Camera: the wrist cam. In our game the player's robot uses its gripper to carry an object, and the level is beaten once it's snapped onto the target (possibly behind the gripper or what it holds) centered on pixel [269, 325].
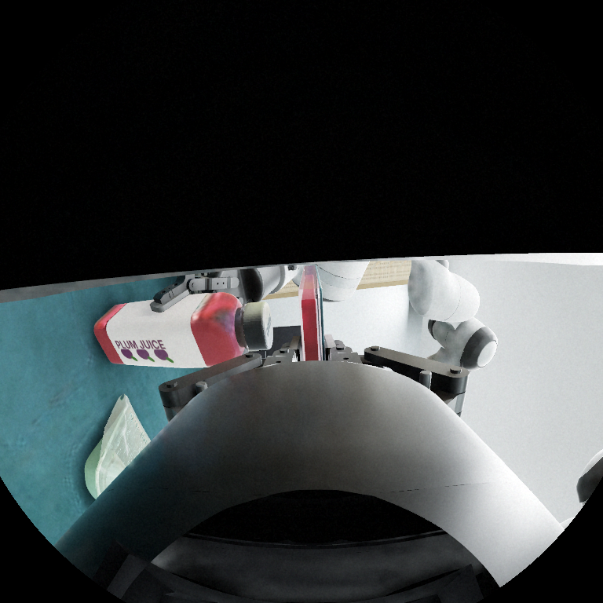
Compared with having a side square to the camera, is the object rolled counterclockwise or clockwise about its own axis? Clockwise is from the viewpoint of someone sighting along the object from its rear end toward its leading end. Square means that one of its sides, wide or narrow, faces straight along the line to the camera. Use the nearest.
counterclockwise

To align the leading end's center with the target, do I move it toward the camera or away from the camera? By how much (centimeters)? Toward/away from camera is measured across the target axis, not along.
Unclear from this view: somewhere between 0.60 cm toward and 1.40 cm away. I'd look again from closer, or from another side.

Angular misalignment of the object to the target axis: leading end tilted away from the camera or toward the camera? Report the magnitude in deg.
0 degrees

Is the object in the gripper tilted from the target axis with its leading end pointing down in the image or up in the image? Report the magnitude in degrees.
up, 1 degree

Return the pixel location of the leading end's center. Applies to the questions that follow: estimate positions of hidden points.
(305, 323)

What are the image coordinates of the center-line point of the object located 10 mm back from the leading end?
(316, 322)

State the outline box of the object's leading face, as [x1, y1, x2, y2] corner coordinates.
[298, 265, 308, 410]

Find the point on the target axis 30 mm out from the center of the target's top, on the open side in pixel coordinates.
(302, 323)

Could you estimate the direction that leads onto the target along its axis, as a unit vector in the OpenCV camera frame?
[-1.00, 0.08, 0.04]

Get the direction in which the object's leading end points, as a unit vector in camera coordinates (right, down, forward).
[-1.00, 0.06, 0.05]

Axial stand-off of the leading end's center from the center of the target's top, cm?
3.21 cm

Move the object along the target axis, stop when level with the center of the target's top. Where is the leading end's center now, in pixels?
(269, 325)

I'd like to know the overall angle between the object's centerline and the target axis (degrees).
1 degree
